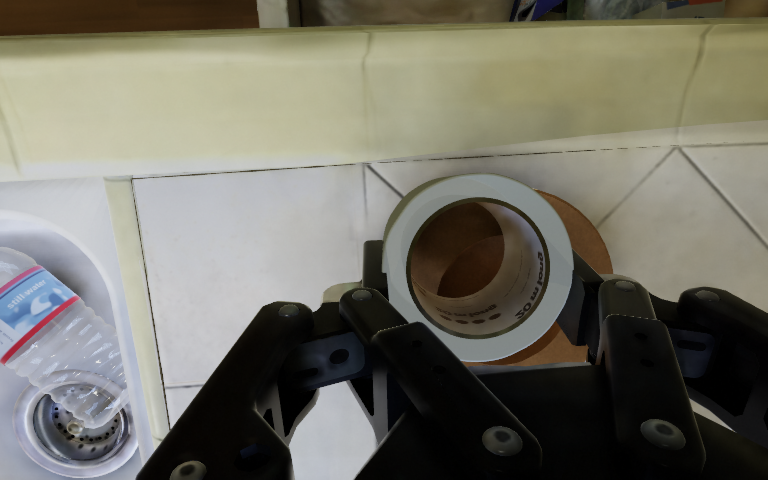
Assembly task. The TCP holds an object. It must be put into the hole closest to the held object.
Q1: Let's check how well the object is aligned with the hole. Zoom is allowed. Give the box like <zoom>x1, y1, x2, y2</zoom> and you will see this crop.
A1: <zoom>210, 10, 660, 460</zoom>
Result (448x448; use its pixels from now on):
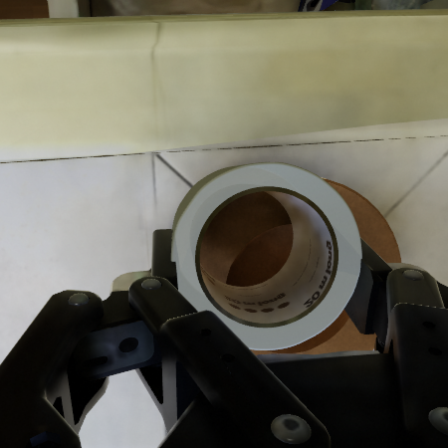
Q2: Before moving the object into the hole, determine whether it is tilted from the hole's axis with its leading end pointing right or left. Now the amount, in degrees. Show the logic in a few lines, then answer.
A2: Leading end at (243, 237)
30 mm back along its center line: (256, 249)
If it were straight, that would be at (263, 259)
The difference has a component of 7.0 px left
At about 2.94 px/mm, that's 7.0 / 2.94 = 2.4 mm
Its rear end leans asin(2.4 / 30) = 5° that way, so its leading end points right
Final answer: Right, 5°
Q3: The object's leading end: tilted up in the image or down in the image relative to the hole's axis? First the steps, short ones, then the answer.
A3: Leading end at (243, 237)
30 mm back along its center line: (256, 249)
If it were straight, that would be at (263, 259)
The difference has a component of 9.9 px up in the image
At about 2.88 px/mm, that's 9.9 / 2.88 = 3.4 mm
Its rear end leans asin(3.4 / 30) = 7° that way, so its leading end points down in the image
Final answer: Down
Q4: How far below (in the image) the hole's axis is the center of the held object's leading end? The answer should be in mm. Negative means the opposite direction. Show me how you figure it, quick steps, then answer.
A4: Leading end at (243, 237), hole at (292, 290)
Gap along the axis ≈ 5.8 mm
Pushed straight in, it lands at (239, 234)
Its miss has a component of 57.6 px up in the image
Scale that way ≈ 2.3 px/mm
Offset = 57.6 / 2.3 = 25.0 mm
Final answer: -25.0
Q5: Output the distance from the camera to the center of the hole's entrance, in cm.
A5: 20.8 cm
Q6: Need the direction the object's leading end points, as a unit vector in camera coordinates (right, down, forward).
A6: [0.00, -0.11, 0.99]
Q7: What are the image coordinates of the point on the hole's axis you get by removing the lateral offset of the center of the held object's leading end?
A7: (297, 295)
